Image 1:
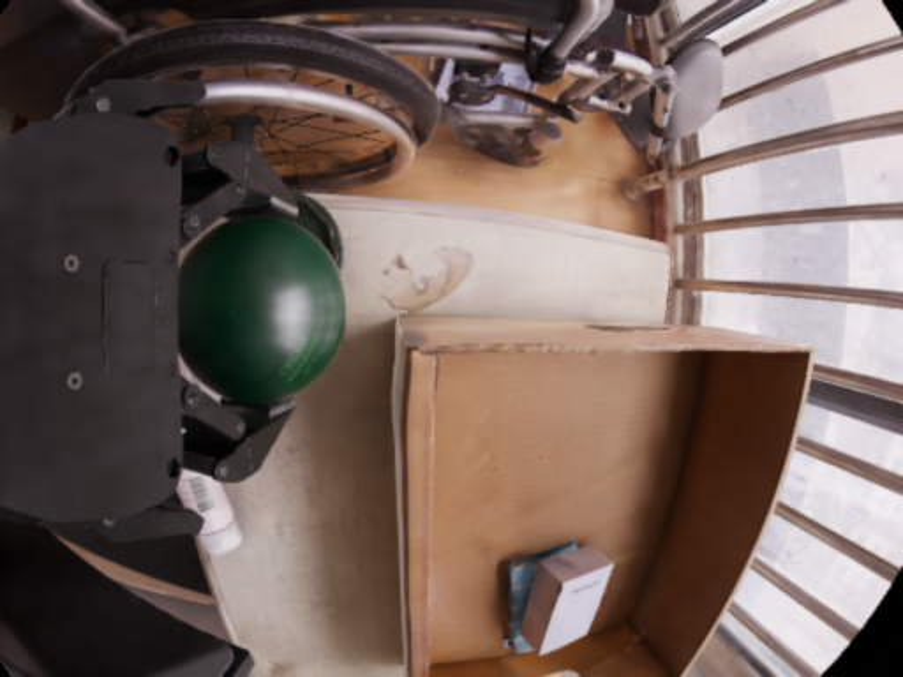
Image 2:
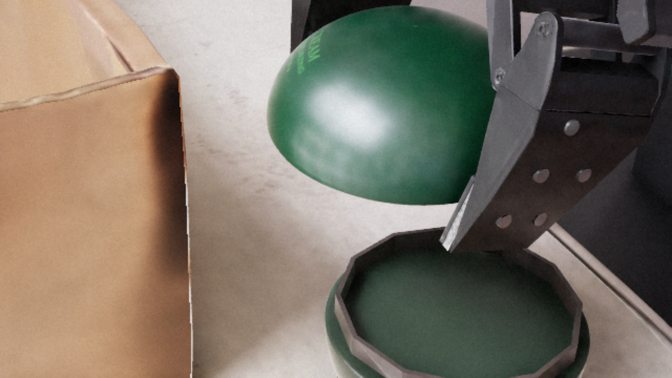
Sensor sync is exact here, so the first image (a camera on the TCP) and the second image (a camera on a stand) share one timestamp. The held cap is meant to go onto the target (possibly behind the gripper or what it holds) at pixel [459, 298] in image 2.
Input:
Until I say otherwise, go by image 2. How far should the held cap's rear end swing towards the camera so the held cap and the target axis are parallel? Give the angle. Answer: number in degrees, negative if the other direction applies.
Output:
-3
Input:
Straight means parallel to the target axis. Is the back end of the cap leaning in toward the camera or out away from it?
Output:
toward
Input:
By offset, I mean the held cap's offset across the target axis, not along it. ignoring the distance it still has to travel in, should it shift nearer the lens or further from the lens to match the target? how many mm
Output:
nearer the lens, 14 mm
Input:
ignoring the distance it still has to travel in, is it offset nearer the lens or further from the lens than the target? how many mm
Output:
further from the lens, 14 mm
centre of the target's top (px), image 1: (272, 257)
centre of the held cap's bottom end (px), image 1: (255, 310)
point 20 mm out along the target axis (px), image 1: (260, 255)
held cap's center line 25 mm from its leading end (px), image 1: (235, 312)
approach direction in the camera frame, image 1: [-0.18, -0.15, 0.97]
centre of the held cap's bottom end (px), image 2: (406, 121)
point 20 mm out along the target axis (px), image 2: (467, 242)
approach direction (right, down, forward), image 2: [-0.04, 0.83, 0.56]
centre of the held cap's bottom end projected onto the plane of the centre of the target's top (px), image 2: (393, 259)
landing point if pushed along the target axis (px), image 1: (284, 303)
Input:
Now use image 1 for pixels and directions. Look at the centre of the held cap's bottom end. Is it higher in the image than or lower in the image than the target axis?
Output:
lower
